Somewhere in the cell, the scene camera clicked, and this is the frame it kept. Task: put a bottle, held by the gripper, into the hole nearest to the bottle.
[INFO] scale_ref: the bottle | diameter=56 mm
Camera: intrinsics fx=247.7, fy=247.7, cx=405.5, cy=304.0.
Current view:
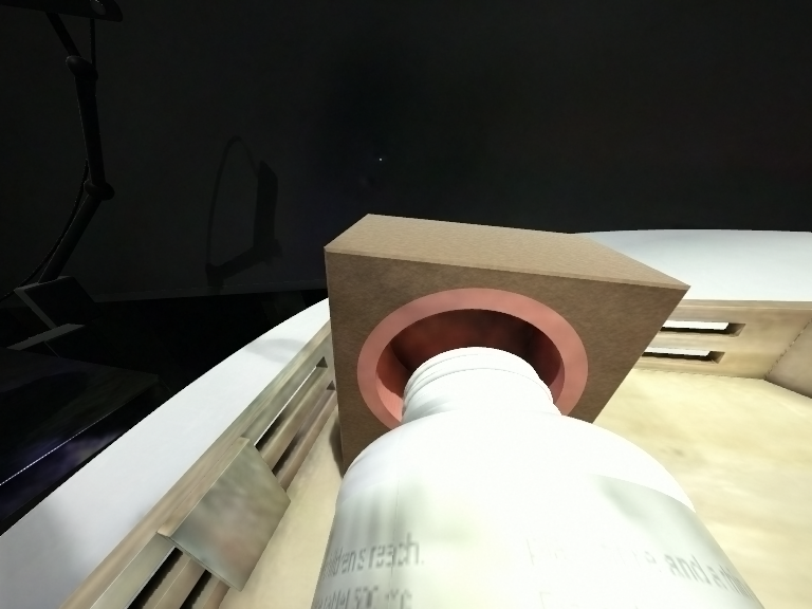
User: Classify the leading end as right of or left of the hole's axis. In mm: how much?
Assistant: right, 1.4 mm

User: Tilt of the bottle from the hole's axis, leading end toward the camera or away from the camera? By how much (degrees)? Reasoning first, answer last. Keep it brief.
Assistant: If it were straight, the bottle would be seen about 49° from end-on
It's seen about 53° from end-on
Its rear end leans 53 - 49 = 4° away from the camera, so its leading end points toward the camera
Answer: toward, 4 degrees

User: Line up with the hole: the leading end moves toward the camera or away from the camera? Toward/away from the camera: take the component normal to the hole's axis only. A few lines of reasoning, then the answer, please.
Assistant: Leading end at (471, 393), hole at (465, 387)
Gap along the axis ≈ 8.1 mm
Pushed straight in, it lands at (467, 371)
Its miss has a component of 15.2 px toward the camera
Scale that way ≈ 2.39 px/mm
Offset = 15.2 / 2.39 = 6.4 mm
Answer: away

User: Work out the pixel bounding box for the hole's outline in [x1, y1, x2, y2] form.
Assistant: [375, 309, 564, 442]

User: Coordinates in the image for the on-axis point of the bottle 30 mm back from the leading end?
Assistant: (496, 544)

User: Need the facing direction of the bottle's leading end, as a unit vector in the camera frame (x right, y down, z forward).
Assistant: [0.08, -0.54, 0.84]

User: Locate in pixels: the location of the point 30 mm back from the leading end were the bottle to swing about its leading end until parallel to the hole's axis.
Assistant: (495, 539)
